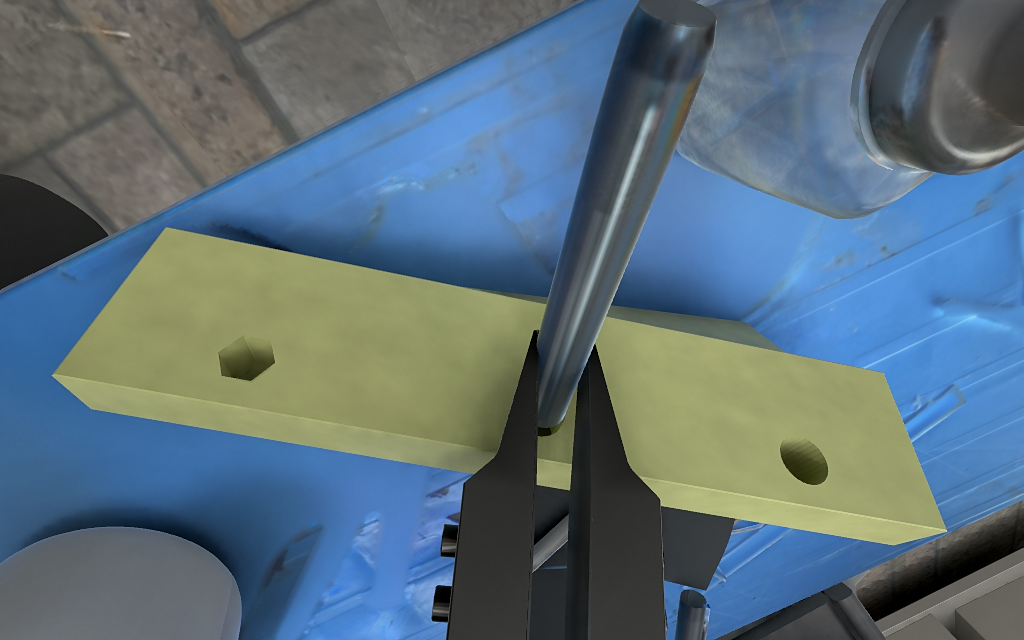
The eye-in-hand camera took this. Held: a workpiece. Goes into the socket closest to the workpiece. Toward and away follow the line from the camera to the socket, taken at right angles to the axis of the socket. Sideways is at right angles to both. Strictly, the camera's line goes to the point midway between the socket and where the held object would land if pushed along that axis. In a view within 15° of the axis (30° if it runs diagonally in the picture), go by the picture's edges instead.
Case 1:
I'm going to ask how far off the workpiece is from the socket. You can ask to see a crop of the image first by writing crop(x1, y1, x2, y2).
crop(440, 300, 620, 480)
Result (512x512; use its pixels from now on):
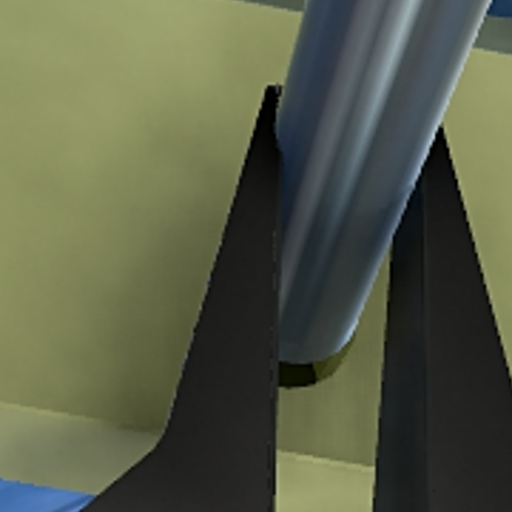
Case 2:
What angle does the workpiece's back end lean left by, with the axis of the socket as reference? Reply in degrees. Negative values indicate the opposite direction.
5
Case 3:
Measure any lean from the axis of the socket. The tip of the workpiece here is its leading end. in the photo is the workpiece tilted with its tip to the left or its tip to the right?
right
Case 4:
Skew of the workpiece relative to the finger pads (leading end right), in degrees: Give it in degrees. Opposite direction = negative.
-1
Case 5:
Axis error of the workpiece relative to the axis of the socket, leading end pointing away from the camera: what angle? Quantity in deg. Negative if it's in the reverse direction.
-1
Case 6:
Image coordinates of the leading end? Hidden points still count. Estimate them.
(293, 303)
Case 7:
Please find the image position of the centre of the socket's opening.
(282, 316)
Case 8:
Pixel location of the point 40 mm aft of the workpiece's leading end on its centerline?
(391, 15)
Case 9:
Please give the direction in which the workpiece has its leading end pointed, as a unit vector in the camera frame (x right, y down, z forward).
[-0.11, 0.62, 0.78]
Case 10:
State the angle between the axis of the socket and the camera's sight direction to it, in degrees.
28 deg
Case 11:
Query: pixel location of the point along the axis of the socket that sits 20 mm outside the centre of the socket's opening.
(340, 210)
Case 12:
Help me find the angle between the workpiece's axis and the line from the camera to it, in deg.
30 deg
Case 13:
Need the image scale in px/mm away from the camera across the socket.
9.7
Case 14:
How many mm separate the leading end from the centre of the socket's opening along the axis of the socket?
3.8 mm
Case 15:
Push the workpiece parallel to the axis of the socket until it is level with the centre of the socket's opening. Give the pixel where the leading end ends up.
(283, 321)
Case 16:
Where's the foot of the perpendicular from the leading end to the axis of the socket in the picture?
(292, 298)
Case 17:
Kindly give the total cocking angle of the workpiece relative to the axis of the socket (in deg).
5 deg
